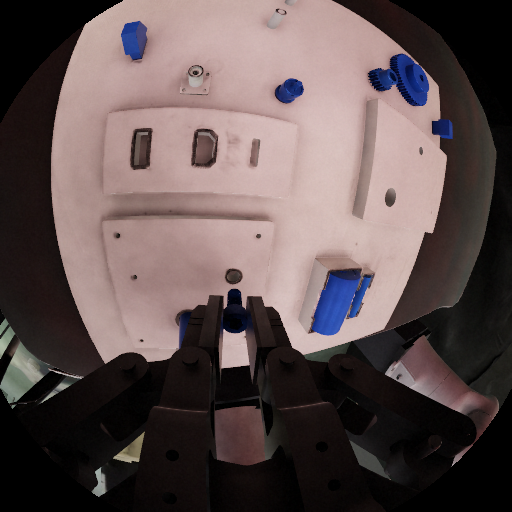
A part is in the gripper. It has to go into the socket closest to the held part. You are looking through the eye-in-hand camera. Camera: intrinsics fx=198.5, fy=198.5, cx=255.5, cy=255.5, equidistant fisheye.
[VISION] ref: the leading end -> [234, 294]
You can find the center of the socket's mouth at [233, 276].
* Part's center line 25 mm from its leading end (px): [234, 320]
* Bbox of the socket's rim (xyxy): [227, 270, 239, 282]
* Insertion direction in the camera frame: [-0.27, -0.40, 0.88]
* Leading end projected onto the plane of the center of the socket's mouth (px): [229, 277]

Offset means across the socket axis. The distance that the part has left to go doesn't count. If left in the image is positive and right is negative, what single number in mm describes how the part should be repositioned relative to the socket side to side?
-3.0 mm

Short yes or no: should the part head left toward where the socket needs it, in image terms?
No

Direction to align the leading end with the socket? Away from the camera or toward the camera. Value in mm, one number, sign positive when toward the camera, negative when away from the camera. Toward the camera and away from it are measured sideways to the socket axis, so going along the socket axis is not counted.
-0.7

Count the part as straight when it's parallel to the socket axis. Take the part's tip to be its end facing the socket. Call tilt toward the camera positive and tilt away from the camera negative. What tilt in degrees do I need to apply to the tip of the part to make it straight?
+7°

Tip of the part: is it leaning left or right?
Right.

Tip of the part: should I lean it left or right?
Left.
